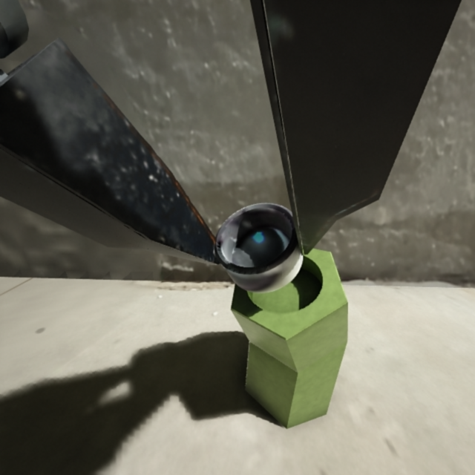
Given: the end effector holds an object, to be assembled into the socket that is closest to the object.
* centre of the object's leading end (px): [263, 257]

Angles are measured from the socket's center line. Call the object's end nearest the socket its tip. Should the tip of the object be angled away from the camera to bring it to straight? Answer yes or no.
no

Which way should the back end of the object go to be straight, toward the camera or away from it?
Away from the camera, by 13°.
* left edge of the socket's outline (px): [246, 288]
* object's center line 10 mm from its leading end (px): [257, 243]
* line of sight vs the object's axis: 34°

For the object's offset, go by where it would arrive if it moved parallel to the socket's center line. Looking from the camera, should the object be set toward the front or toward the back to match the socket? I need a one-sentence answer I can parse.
It should be set toward the front.

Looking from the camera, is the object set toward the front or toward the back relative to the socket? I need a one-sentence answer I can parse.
It is set toward the back.
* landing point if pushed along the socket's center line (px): [269, 275]
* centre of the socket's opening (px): [282, 278]
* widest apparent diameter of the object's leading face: 76 px
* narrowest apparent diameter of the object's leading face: 64 px
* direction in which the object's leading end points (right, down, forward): [0.33, 0.59, 0.73]
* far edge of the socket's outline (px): [273, 254]
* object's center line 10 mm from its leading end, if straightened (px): [257, 238]
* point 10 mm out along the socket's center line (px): [277, 261]
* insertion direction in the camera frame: [0.31, 0.76, 0.57]
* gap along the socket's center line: 10.8 mm
